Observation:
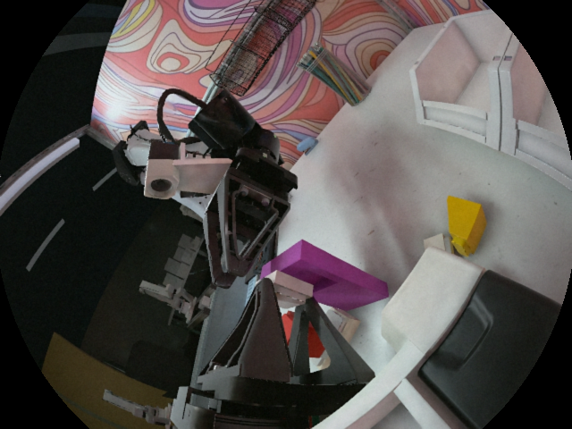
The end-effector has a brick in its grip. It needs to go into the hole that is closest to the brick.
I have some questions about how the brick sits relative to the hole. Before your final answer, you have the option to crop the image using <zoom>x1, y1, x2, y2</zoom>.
<zoom>170, 190, 350, 370</zoom>
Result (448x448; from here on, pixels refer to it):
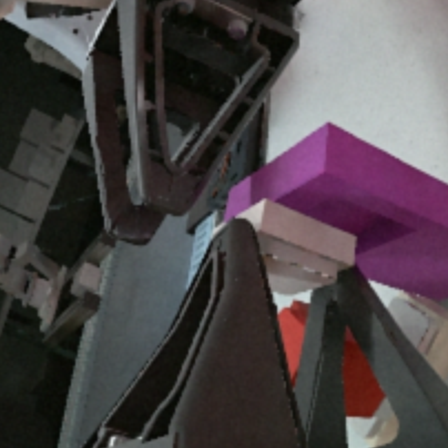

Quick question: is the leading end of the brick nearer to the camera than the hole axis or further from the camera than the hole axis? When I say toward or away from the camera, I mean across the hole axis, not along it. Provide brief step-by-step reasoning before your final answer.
Leading end at (282, 233), hole at (343, 230)
Gap along the axis ≈ 4.7 mm
Pushed straight in, it lands at (284, 219)
Its miss has a component of 5.9 px nearer to the camera
Scale that way ≈ 1.34 px/mm
Offset = 5.9 / 1.34 = 4.4 mm
Final answer: nearer

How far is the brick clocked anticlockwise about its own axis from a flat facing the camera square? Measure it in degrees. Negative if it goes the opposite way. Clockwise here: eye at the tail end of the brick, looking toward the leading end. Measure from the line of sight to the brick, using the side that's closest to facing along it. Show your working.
Across its leading end, its midline runs from (237, 214) to (324, 249)
Square to the camera, that would run from (230, 224) to (334, 241)
So it's rolled about 30° clockwise
Final answer: -30

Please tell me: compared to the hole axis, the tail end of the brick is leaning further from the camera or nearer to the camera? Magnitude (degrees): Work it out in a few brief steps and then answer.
Leading end at (282, 233)
10 mm back along its center line: (277, 263)
If it were straight, that would be at (278, 263)
The difference has a component of 0.0 px nearer to the camera
At about 1.17 px/mm, that's 0.0 / 1.17 = 0.0 mm
Its tail end leans asin(0.0 / 10) = 0° that way
Final answer: 0 degrees

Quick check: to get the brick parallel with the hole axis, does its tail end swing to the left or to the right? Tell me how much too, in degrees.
right, 2 degrees
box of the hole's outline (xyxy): [270, 195, 417, 258]
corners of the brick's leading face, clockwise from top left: (213, 228), (265, 197), (356, 236), (295, 260)
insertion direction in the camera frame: [0.11, -0.72, 0.69]
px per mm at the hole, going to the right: 3.2
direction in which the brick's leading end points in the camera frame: [0.14, -0.71, 0.69]
